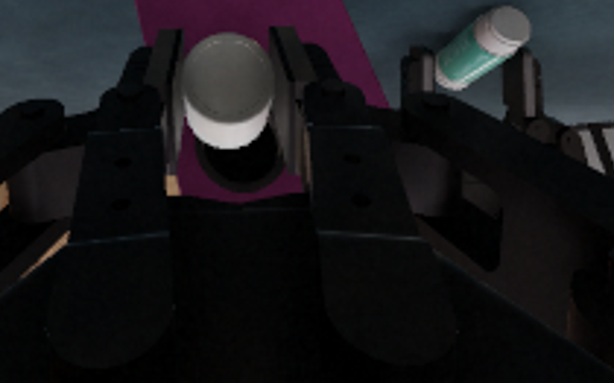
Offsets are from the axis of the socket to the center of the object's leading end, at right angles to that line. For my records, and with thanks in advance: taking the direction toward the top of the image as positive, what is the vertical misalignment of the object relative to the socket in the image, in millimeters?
+6 mm
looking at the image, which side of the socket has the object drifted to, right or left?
left
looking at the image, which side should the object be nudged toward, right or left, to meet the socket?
right
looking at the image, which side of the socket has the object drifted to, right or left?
left
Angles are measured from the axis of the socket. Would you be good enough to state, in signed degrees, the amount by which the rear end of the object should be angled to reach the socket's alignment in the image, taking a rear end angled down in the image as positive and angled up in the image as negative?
+4.7°
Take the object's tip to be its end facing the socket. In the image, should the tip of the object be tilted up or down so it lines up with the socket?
up
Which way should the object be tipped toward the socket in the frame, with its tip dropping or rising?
rising
